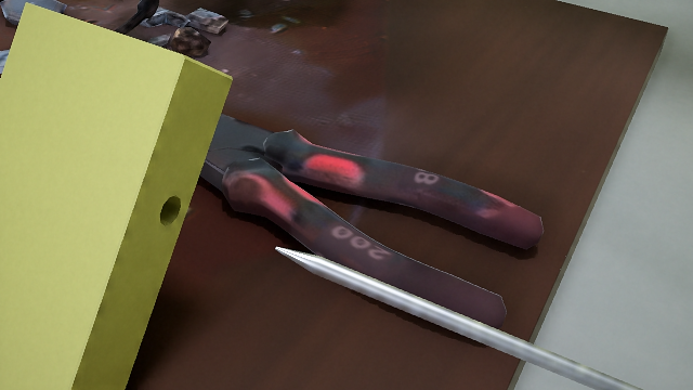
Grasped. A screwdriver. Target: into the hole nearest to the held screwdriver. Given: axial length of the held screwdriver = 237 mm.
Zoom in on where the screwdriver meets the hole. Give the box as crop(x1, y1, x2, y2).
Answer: crop(110, 110, 380, 380)
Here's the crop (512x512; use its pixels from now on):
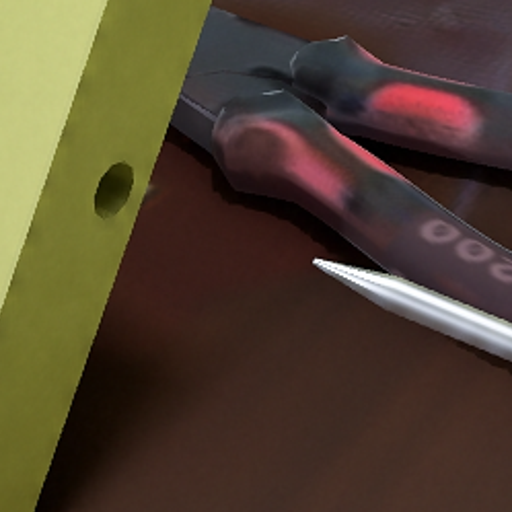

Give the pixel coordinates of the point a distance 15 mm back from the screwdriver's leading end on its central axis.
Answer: [422, 305]

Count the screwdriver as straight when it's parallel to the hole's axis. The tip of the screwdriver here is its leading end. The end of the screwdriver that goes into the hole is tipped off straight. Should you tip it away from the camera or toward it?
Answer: away

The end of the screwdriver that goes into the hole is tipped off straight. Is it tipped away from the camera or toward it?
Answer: toward

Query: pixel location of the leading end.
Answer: [313, 260]

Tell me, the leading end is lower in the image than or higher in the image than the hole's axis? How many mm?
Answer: higher, 2 mm

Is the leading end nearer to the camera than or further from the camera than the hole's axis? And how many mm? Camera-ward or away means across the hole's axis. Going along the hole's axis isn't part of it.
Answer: nearer, 1 mm

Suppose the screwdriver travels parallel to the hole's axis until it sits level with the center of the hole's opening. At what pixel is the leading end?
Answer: [116, 178]

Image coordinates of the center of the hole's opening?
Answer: [114, 190]

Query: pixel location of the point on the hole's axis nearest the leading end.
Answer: [310, 273]

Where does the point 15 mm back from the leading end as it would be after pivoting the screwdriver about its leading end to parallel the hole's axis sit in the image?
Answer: [415, 303]

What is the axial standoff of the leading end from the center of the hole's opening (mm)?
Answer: 31 mm

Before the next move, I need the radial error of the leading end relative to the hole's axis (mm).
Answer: 2 mm
